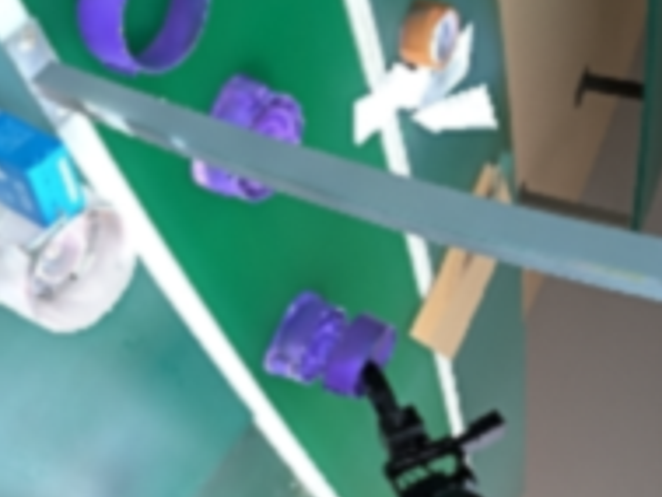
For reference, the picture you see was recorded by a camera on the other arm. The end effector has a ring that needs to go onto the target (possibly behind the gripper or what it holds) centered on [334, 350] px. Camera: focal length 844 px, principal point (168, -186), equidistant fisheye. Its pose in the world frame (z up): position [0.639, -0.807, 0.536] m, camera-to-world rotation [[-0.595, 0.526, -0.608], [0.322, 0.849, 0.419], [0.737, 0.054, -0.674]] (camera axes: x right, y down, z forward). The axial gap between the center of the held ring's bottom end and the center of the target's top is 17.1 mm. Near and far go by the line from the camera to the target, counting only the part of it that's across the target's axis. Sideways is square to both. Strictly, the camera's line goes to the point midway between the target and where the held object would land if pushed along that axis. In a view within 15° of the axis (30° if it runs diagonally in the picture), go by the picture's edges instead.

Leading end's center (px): (346, 350)
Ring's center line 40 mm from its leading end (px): (370, 360)
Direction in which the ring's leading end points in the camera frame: [-0.76, -0.11, 0.64]
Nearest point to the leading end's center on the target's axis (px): (344, 354)
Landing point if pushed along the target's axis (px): (336, 346)
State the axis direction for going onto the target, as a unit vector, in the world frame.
[0.00, 0.00, -1.00]
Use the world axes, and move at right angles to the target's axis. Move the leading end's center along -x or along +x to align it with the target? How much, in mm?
Hard to tell from this view: somewhere between 3 mm -x and 19 mm +x. A closer look or another angle would help.
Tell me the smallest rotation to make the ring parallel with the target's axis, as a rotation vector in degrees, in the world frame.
[4, 0, 0]
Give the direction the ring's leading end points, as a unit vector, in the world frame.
[0.00, -0.07, -1.00]
